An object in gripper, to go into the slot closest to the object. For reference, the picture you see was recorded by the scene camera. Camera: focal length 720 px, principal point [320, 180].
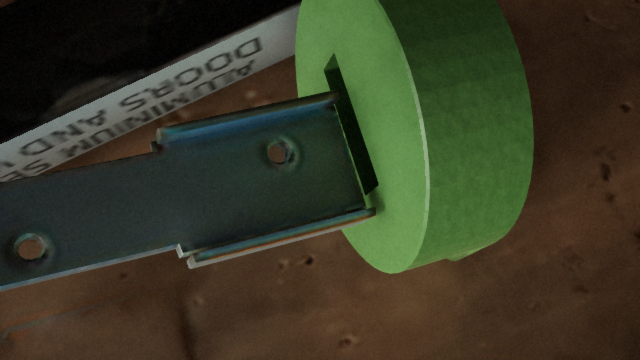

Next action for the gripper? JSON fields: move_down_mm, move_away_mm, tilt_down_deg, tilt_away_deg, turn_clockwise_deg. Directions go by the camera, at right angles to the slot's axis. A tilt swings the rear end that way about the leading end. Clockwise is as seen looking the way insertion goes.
{"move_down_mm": -9.0, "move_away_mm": 3.0, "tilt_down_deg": 1, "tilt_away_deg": 4, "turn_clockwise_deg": -1}
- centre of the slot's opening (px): [349, 124]
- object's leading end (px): [353, 155]
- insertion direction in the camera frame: [0.92, -0.23, 0.31]
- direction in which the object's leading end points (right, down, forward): [0.90, -0.22, 0.38]
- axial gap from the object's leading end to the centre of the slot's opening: 0.0022 m
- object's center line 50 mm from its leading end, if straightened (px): [188, 195]
